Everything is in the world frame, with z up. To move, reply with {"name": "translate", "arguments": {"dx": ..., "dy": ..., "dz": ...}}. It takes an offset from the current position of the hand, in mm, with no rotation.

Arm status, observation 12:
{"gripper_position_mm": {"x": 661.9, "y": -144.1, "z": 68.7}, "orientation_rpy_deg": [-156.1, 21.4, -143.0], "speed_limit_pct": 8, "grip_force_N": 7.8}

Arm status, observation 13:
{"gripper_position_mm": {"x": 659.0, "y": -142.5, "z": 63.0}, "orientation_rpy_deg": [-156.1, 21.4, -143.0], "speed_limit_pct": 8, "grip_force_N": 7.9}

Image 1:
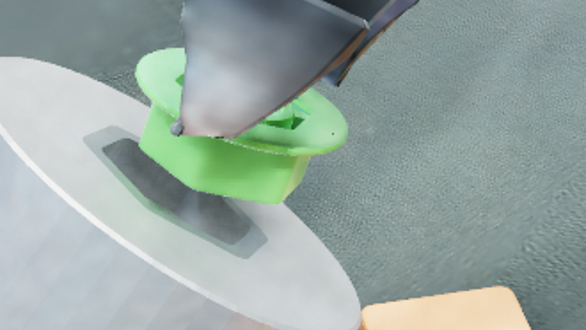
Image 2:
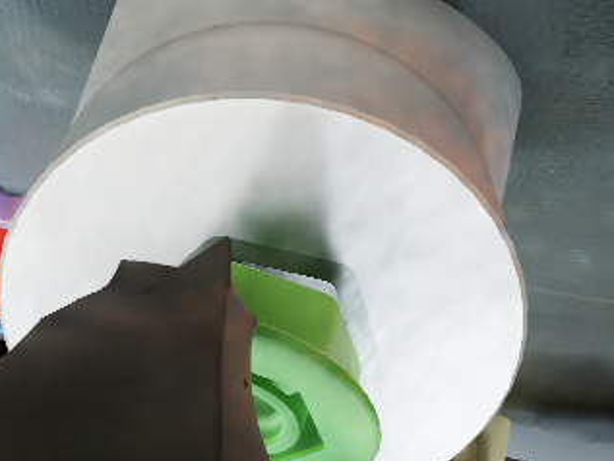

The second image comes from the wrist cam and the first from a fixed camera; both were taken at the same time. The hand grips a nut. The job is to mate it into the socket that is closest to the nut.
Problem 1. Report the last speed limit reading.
8%
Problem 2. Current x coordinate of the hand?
659.0
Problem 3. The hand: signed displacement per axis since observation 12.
{"x": -2.9, "y": 1.6, "z": -5.7}
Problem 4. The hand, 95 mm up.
{"name": "translate", "arguments": {"dx": 0.0, "dy": 0.0, "dz": 95.0}}
